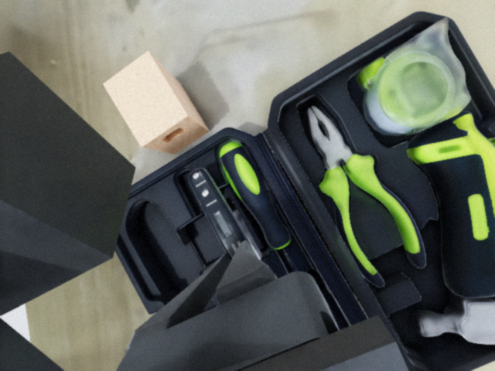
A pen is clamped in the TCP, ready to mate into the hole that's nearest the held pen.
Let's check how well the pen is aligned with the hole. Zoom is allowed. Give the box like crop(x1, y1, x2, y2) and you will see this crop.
crop(140, 100, 290, 250)
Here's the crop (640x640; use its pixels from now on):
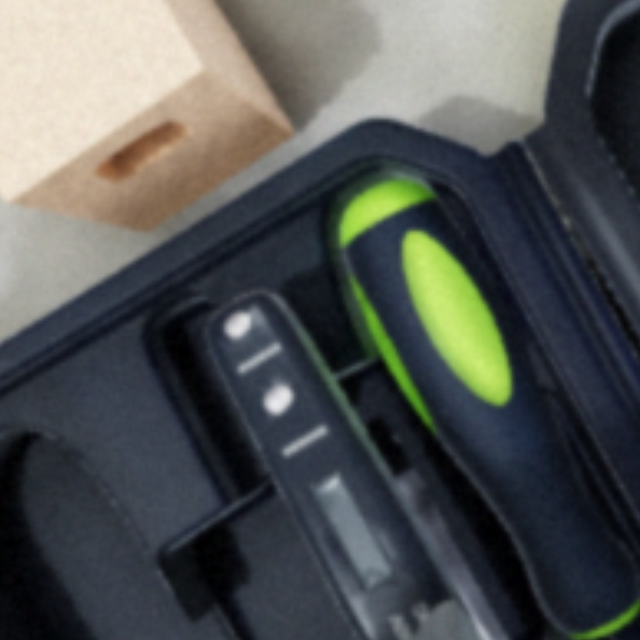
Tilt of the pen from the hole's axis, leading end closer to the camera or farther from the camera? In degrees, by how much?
8 degrees farther
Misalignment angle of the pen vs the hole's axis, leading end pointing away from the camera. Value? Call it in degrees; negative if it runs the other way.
8
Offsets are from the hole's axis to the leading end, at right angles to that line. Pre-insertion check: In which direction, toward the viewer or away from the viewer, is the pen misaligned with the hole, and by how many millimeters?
Toward the viewer, 3.7 mm
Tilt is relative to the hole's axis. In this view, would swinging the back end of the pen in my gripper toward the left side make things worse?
Yes
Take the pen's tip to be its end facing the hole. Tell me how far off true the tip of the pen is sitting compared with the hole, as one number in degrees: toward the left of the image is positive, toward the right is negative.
-2°
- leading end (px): (236, 303)
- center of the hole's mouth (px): (143, 151)
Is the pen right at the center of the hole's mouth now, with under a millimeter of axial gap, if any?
no
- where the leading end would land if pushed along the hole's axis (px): (139, 144)
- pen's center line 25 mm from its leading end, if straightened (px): (310, 425)
